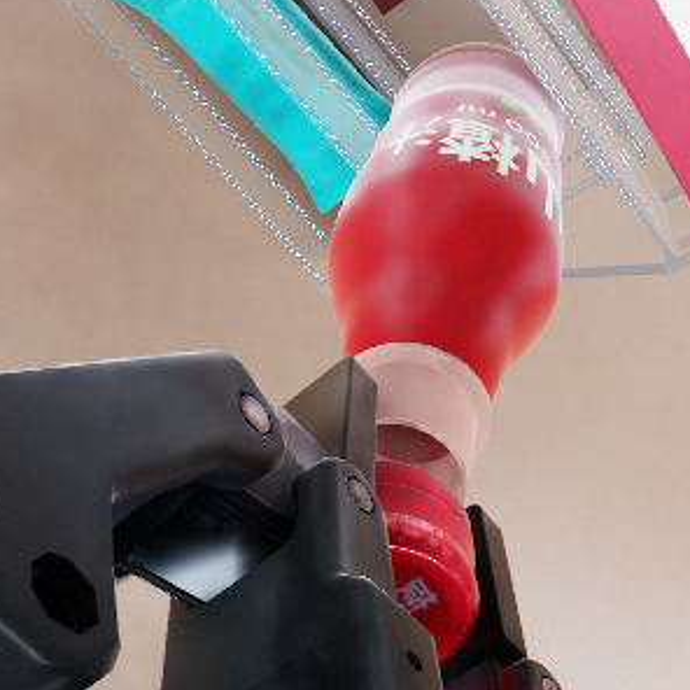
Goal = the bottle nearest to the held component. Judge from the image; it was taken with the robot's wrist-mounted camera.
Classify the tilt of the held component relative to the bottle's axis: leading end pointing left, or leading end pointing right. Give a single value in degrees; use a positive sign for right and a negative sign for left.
-7.3

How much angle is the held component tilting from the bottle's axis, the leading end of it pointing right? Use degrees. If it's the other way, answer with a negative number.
-7.3

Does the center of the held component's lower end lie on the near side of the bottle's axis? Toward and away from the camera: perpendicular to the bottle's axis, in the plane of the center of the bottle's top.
No

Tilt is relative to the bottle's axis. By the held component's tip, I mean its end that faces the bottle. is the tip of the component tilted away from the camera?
yes

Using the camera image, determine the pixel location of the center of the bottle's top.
(394, 479)

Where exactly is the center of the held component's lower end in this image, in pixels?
(379, 537)

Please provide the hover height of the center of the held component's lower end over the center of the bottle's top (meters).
0.0113 m

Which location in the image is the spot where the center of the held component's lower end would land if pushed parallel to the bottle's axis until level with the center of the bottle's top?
(390, 491)

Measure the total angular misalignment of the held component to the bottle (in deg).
11.2°
